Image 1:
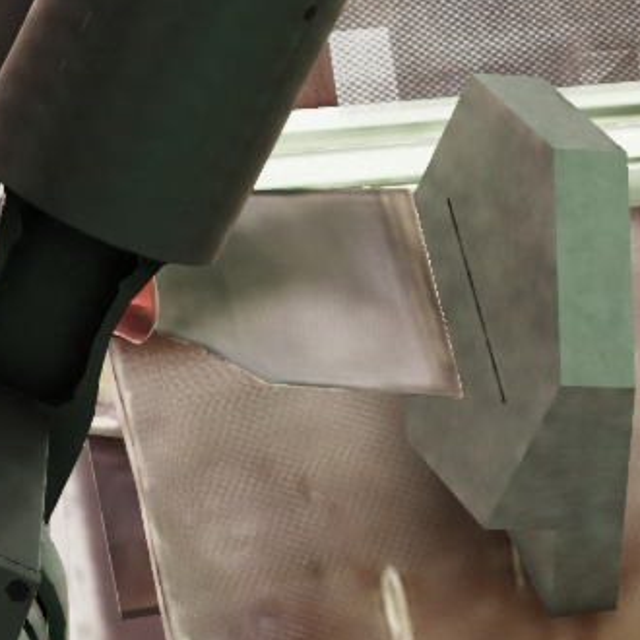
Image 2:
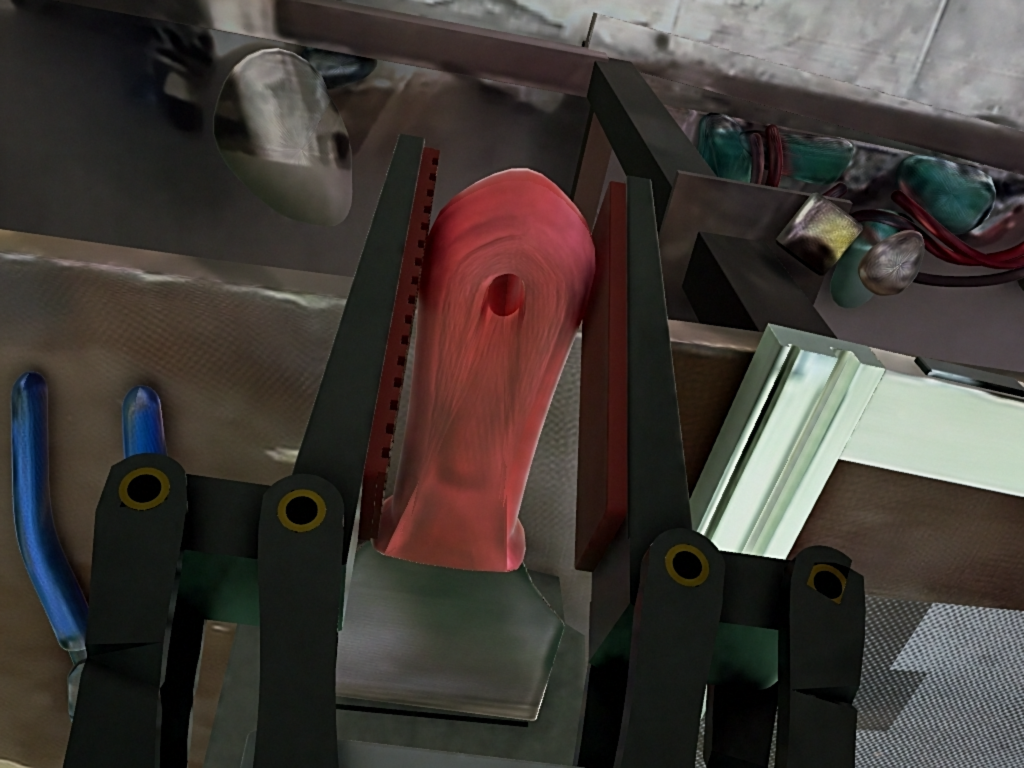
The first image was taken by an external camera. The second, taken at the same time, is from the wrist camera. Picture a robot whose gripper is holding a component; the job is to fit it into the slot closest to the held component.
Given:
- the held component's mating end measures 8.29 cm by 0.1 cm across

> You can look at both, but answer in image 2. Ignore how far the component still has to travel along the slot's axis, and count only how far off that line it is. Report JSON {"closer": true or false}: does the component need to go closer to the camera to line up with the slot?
{"closer": false}
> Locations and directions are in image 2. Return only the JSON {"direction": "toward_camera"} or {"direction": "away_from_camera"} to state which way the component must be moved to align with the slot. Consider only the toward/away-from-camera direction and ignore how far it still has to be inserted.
{"direction": "away_from_camera"}
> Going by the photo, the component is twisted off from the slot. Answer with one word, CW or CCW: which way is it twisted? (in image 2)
CW
